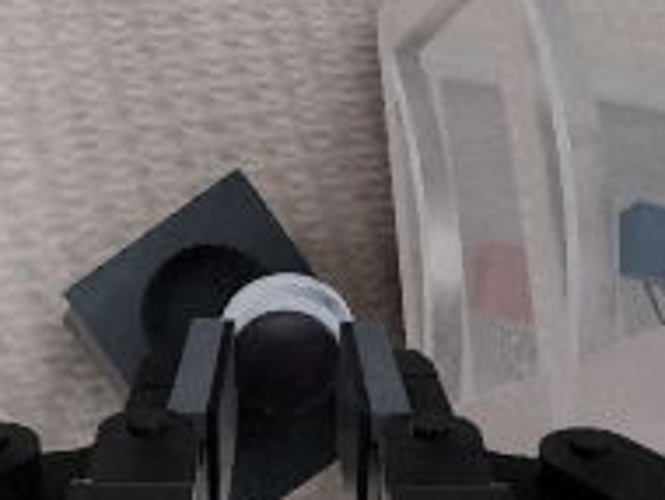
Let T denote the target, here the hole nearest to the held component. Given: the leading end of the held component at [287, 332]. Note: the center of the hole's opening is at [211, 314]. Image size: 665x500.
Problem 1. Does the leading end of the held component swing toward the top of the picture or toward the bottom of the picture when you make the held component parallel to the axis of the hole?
Down

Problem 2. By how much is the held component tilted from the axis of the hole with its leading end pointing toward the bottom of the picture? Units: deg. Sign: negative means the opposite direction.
-20

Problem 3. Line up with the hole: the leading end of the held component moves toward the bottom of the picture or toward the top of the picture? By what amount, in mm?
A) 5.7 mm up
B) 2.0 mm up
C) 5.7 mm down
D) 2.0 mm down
B

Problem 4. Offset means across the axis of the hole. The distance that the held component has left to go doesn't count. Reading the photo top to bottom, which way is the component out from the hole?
Toward the bottom

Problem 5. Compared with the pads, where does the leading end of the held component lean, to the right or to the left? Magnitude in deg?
0°

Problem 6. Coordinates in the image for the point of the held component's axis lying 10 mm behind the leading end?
[287, 360]

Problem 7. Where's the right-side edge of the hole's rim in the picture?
[282, 315]

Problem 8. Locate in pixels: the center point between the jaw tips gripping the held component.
[287, 392]

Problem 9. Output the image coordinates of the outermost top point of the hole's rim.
[211, 244]

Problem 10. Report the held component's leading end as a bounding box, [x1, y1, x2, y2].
[219, 272, 353, 390]

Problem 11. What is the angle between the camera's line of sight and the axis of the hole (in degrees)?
7°

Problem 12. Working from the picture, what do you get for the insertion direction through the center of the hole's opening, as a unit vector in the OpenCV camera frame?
[-0.02, 0.11, 0.99]

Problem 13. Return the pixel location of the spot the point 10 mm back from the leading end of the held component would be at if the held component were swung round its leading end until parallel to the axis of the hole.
[287, 340]

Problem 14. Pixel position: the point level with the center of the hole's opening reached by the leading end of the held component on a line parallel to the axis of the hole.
[286, 326]
